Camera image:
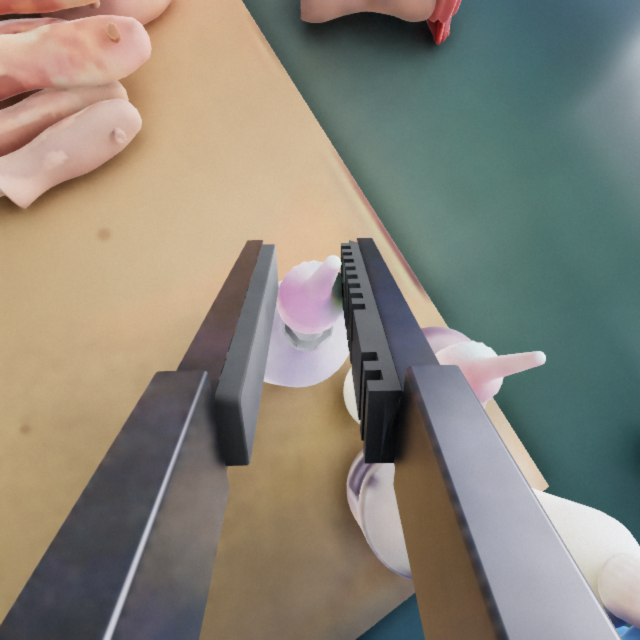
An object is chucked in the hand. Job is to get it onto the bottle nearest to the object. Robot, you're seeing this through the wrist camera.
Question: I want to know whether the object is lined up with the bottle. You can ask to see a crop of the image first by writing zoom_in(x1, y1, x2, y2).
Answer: zoom_in(250, 240, 390, 380)
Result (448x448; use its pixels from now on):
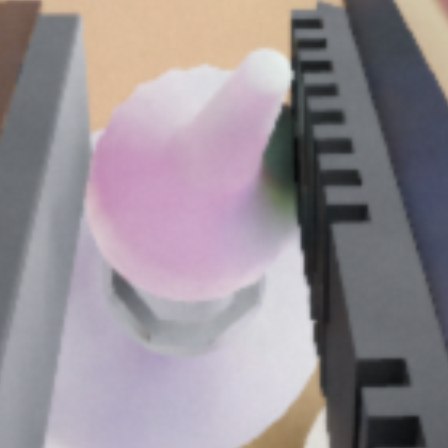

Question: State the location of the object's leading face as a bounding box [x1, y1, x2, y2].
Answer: [84, 98, 290, 304]

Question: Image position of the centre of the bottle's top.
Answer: [187, 265]

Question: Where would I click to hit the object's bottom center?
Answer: [187, 199]

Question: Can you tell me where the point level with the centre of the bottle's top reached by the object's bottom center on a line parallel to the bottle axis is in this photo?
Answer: [185, 205]

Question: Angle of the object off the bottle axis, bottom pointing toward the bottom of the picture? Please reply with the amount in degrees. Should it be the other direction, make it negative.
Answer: 0

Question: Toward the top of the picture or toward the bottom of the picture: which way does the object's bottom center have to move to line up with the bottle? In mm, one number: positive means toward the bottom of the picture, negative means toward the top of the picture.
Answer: +4.9

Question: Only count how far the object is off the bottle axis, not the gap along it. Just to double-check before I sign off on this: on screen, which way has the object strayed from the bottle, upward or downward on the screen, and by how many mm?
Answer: Upward, 4.9 mm

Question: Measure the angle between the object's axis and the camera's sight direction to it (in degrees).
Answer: 13°

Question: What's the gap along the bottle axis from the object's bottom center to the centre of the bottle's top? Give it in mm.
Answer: Hard to tell from nearly end-on: probably 0 to 11 mm. A side view would settle it.

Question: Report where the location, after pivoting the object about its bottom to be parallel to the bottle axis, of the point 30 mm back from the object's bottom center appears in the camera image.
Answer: [231, 96]
